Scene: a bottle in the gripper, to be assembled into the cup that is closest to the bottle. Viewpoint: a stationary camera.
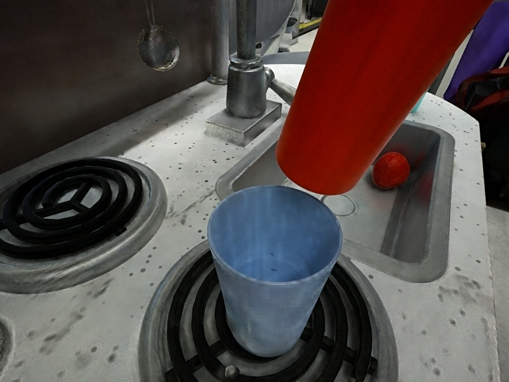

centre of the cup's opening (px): (274, 225)
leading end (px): (315, 163)
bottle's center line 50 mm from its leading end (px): (390, 24)
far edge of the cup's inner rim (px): (282, 186)
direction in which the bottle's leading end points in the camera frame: [-0.22, 0.64, 0.74]
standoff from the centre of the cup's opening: 14 mm
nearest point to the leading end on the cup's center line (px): (277, 196)
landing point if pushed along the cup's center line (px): (310, 191)
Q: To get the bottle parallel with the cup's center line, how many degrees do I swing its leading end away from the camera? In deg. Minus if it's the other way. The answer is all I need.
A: -7
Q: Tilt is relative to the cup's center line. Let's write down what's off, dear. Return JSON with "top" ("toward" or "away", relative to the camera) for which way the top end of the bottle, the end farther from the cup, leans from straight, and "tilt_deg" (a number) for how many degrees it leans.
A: {"top": "toward", "tilt_deg": 7}
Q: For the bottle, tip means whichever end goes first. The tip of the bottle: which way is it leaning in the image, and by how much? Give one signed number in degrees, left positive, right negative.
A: 13°
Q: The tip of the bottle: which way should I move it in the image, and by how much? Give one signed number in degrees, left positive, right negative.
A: -13°
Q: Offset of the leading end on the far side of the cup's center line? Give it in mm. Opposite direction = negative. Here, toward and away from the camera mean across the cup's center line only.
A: 22
